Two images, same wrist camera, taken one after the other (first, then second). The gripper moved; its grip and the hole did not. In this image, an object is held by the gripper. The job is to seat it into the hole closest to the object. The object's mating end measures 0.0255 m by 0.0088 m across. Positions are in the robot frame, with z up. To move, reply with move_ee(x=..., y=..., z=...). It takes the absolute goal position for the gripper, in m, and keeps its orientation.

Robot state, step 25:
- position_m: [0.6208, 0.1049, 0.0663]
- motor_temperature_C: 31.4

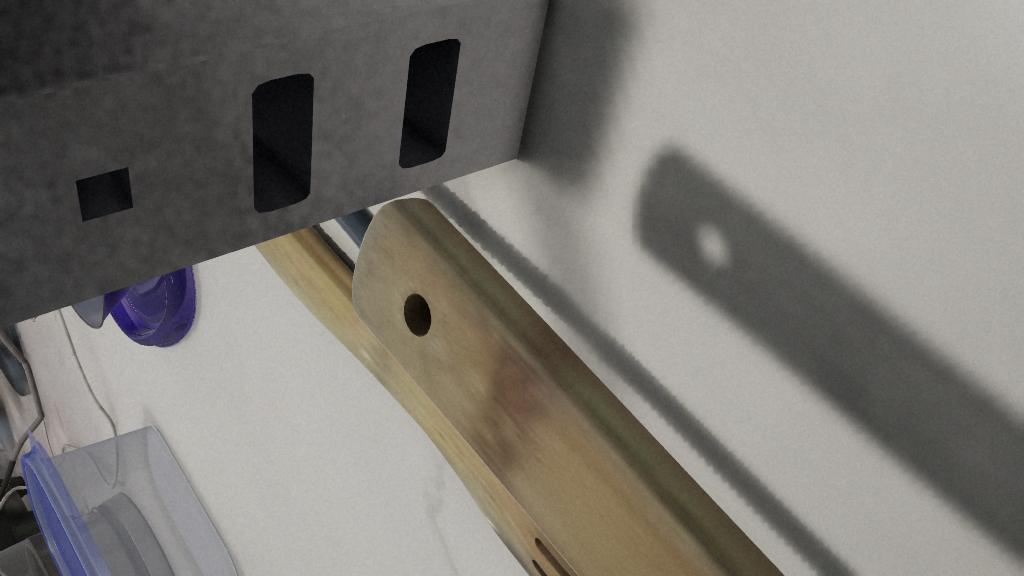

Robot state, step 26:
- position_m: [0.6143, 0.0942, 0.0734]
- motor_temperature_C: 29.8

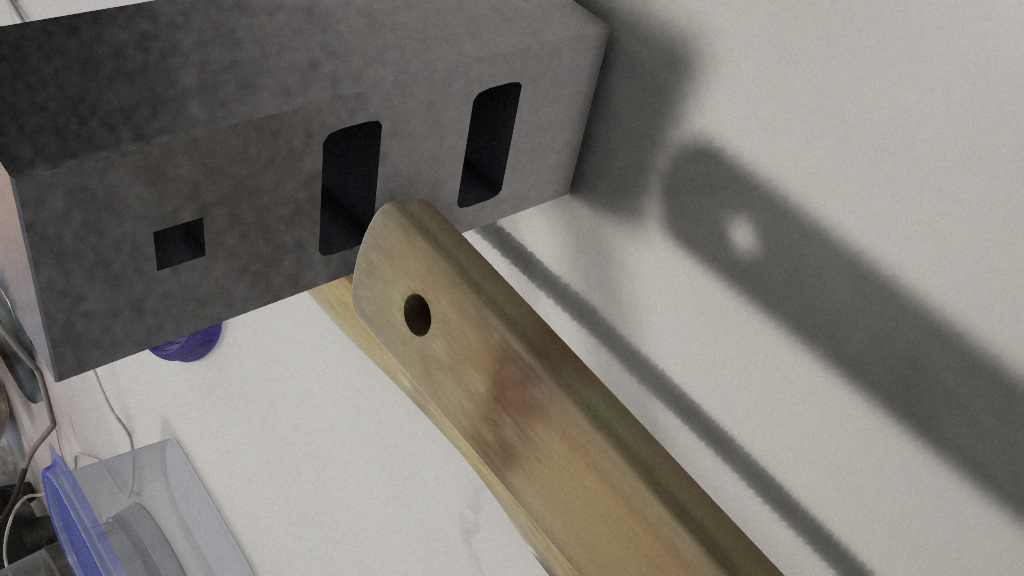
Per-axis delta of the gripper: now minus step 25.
[-0.0065, -0.0107, 0.0071]
